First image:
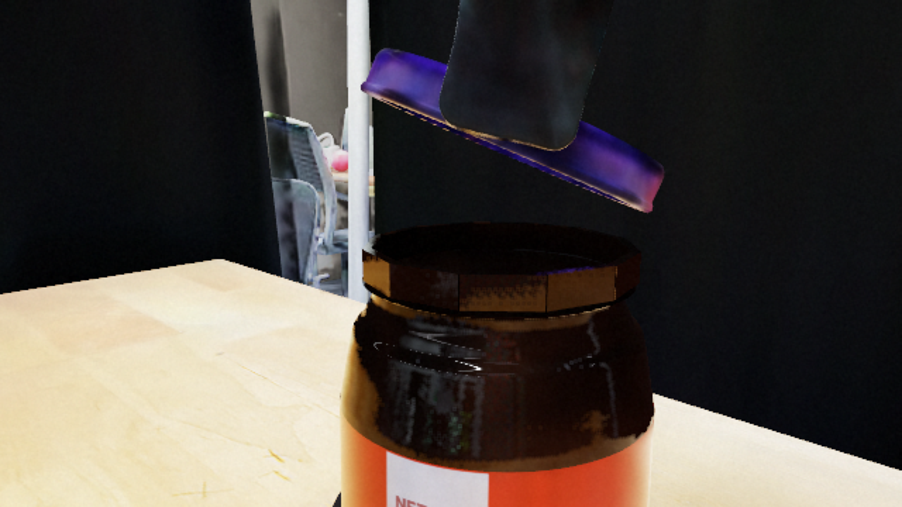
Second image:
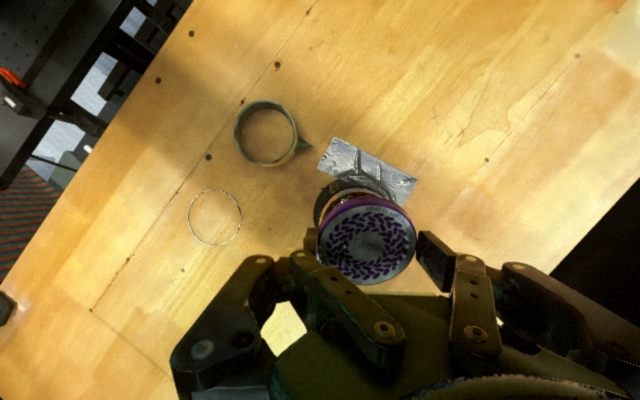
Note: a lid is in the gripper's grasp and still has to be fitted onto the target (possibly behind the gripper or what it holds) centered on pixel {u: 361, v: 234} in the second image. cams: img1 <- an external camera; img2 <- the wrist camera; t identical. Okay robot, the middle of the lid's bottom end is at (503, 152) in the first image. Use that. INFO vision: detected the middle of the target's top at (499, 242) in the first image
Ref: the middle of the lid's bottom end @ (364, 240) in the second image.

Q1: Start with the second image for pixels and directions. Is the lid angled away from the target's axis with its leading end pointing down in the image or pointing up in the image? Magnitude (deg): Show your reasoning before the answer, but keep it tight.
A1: Leading end at (364, 240)
10 mm back along its center line: (367, 249)
If it were straight, that would be at (366, 243)
The difference has a component of 5.8 px down in the image
At about 1.53 px/mm, that's 5.8 / 1.53 = 3.8 mm
Its rear end leans asin(3.8 / 10) = 22° that way, so its leading end points up in the image
So: 22° up

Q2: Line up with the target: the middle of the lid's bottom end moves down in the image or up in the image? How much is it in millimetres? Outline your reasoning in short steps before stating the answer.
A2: Leading end at (364, 240), target at (361, 234)
Gap along the axis ≈ 20.0 mm
Pushed straight on, it lands at (362, 234)
Its miss has a component of 0.6 px down in the image
Scale that way ≈ 1.28 px/mm
Offset = 0.6 / 1.28 = 0.5 mm
So: 0.5 mm up

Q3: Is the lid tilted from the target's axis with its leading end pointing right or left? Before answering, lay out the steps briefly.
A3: Leading end at (364, 240)
10 mm back along its center line: (367, 249)
If it were straight, that would be at (366, 243)
The difference has a component of 1.1 px right
At about 1.56 px/mm, that's 1.1 / 1.56 = 0.7 mm
Its rear end leans asin(0.7 / 10) = 4° that way, so its leading end points left
So: left
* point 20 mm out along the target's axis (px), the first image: (501, 152)
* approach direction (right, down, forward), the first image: [0.00, 0.98, 0.21]
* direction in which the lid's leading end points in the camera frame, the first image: [-0.39, 0.91, 0.15]
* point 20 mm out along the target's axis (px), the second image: (364, 239)
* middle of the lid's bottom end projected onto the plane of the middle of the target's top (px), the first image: (502, 242)

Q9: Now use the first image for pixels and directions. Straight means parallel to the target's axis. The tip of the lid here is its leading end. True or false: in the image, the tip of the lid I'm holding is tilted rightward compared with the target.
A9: False

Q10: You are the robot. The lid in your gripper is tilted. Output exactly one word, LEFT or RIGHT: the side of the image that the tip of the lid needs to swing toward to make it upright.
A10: RIGHT
